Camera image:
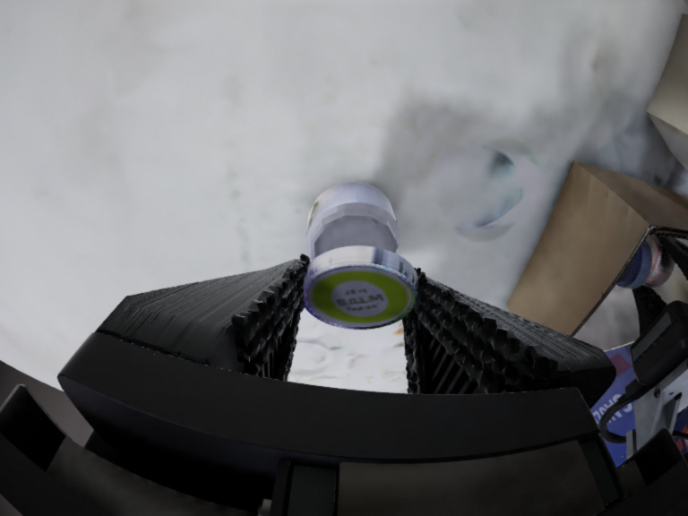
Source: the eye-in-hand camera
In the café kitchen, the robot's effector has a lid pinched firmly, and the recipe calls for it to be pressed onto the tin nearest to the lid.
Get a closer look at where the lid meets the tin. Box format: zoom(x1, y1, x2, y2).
zoom(290, 180, 490, 380)
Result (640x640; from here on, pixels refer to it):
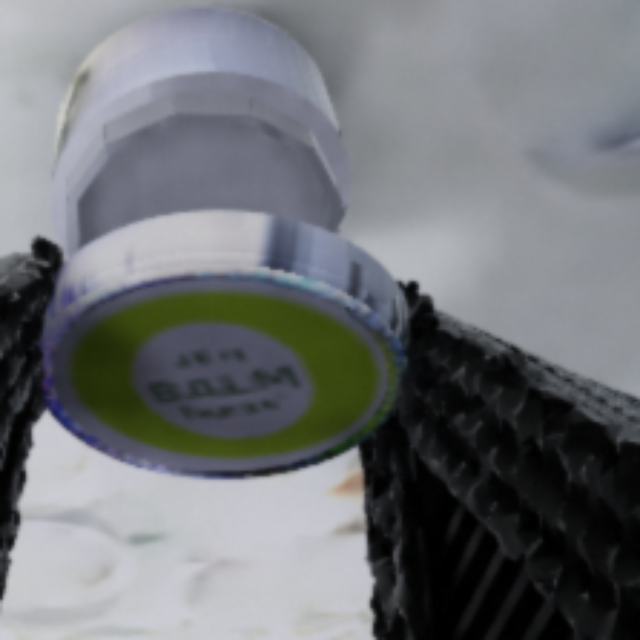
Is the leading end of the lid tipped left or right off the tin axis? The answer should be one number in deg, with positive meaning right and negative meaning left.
7.7
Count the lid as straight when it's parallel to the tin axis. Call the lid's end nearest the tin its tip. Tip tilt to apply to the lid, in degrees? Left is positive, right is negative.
+7.7°
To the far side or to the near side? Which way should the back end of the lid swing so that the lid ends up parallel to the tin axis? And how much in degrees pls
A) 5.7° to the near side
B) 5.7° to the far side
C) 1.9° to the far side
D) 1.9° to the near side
A
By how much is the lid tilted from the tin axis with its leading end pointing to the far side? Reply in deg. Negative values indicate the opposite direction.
-5.7
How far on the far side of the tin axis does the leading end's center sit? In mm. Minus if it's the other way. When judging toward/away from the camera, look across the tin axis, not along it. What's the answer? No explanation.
-0.1
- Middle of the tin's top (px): (204, 229)
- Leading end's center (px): (221, 340)
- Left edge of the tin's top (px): (65, 244)
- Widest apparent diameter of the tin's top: 278 px
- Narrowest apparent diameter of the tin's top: 215 px
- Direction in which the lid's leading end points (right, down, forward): [0.08, -0.73, 0.68]
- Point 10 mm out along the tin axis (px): (209, 283)
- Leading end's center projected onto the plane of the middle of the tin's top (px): (209, 228)
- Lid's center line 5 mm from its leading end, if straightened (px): (225, 374)
